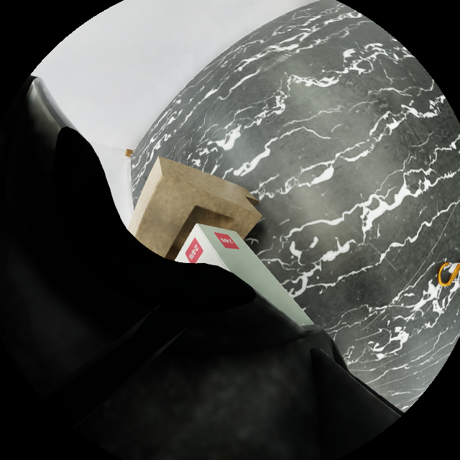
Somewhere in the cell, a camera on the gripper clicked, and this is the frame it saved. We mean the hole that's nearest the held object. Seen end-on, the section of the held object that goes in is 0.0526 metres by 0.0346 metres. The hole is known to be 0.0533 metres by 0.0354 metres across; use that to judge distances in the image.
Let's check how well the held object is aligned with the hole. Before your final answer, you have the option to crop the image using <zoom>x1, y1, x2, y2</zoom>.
<zoom>130, 160, 300, 330</zoom>
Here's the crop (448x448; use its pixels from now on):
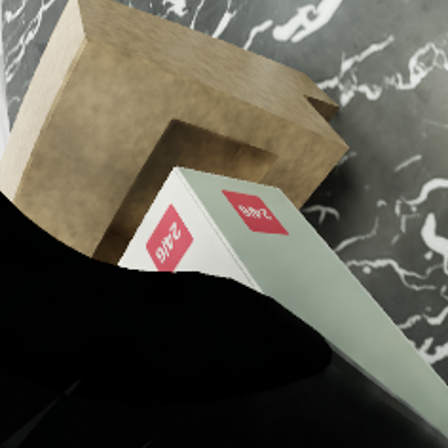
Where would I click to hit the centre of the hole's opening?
(179, 212)
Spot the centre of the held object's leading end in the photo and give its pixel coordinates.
(180, 256)
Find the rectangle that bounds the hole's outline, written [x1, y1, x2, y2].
[86, 117, 279, 279]
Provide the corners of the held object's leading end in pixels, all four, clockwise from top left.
(174, 163), (279, 187), (185, 317), (86, 321)
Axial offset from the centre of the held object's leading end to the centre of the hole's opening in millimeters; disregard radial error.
13.9 mm
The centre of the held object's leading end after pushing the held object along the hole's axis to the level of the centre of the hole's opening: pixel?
(165, 218)
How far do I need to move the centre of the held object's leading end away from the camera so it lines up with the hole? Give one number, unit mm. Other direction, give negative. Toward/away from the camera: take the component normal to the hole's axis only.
-0.3
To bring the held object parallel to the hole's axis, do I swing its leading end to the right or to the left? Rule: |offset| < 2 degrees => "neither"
right
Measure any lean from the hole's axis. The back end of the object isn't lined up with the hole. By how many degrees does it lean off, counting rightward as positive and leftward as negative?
+7°
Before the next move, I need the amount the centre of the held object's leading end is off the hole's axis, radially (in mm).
4.2 mm
